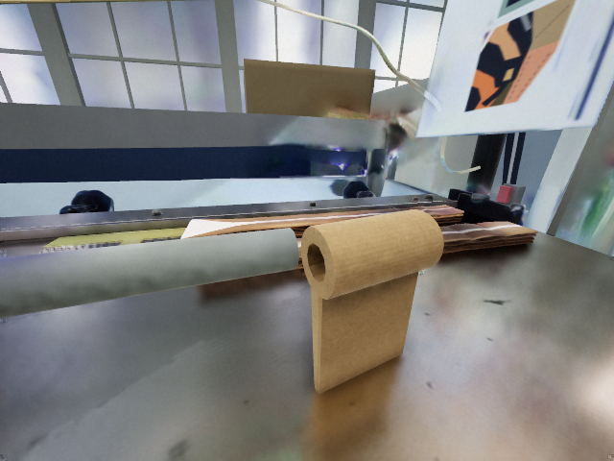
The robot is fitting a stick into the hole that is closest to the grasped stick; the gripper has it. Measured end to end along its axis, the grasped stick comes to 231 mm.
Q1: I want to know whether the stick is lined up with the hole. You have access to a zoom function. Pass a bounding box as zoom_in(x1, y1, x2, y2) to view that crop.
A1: zoom_in(110, 80, 420, 390)
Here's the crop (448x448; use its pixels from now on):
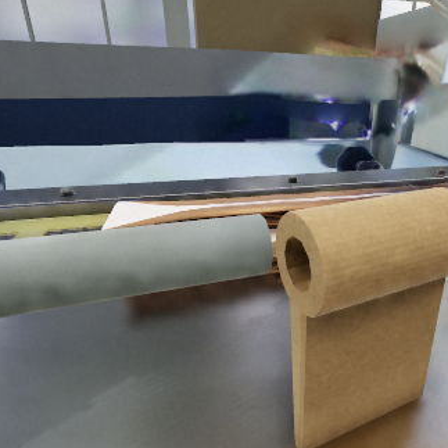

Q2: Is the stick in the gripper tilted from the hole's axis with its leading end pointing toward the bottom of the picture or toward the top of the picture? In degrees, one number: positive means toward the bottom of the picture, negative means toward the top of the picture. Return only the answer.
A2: +4

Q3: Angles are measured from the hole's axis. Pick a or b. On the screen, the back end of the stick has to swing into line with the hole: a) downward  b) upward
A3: a

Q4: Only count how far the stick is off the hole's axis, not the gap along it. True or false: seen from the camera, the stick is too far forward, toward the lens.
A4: True
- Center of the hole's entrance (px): (297, 264)
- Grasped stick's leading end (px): (263, 243)
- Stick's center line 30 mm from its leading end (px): (107, 265)
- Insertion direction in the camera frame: [0.90, -0.15, 0.40]
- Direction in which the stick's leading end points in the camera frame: [0.94, -0.10, 0.34]
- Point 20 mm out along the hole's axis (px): (213, 283)
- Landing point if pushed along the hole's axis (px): (300, 236)
